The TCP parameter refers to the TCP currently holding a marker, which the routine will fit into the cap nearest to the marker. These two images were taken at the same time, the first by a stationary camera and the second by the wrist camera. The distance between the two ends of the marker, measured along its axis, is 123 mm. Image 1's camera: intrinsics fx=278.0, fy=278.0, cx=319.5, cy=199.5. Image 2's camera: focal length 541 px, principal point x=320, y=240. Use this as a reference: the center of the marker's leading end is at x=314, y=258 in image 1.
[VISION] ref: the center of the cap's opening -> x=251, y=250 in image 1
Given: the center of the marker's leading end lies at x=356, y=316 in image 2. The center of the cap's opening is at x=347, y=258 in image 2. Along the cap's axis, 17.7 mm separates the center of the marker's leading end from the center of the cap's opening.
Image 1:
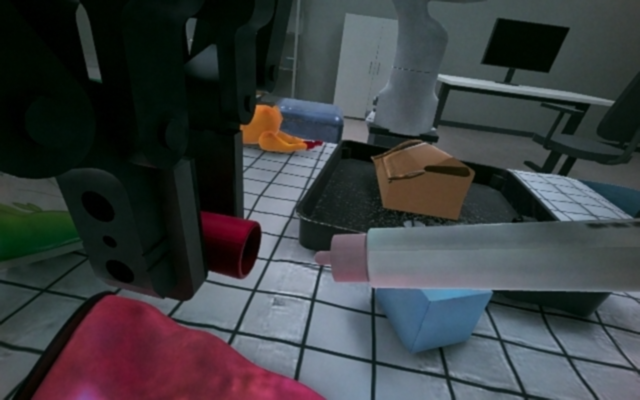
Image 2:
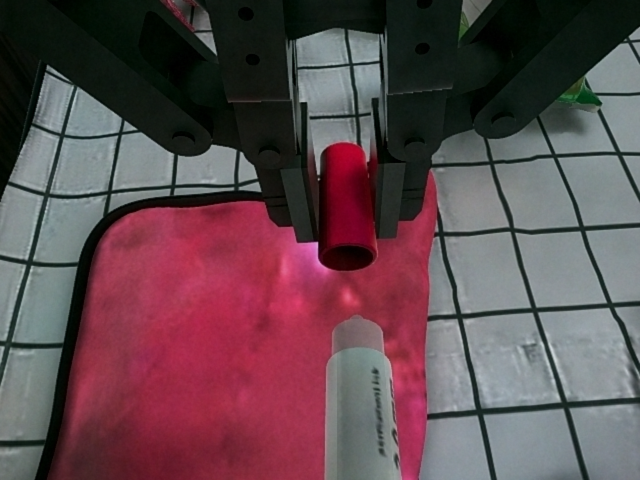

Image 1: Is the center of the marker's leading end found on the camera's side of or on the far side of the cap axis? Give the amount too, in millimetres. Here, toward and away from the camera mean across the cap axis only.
Far side, 0.5 mm
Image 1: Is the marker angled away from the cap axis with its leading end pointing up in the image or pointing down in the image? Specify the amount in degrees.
Down, 12°
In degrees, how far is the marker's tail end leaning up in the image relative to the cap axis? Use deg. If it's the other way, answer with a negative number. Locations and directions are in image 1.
12
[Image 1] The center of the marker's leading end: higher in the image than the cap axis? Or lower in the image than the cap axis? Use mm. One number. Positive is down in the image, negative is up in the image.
-1.7
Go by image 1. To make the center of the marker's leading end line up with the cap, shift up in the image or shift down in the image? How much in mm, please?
Down, 1.7 mm
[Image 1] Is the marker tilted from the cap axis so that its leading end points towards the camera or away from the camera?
Away
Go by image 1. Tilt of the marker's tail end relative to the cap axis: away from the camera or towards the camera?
Towards
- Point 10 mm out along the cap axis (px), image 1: x=285, y=258
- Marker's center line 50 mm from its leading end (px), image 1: x=523, y=255
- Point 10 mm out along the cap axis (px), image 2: x=349, y=291
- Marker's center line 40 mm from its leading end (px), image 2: x=362, y=469
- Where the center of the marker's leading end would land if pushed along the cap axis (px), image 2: x=353, y=256
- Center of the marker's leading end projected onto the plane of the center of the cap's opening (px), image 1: x=253, y=244
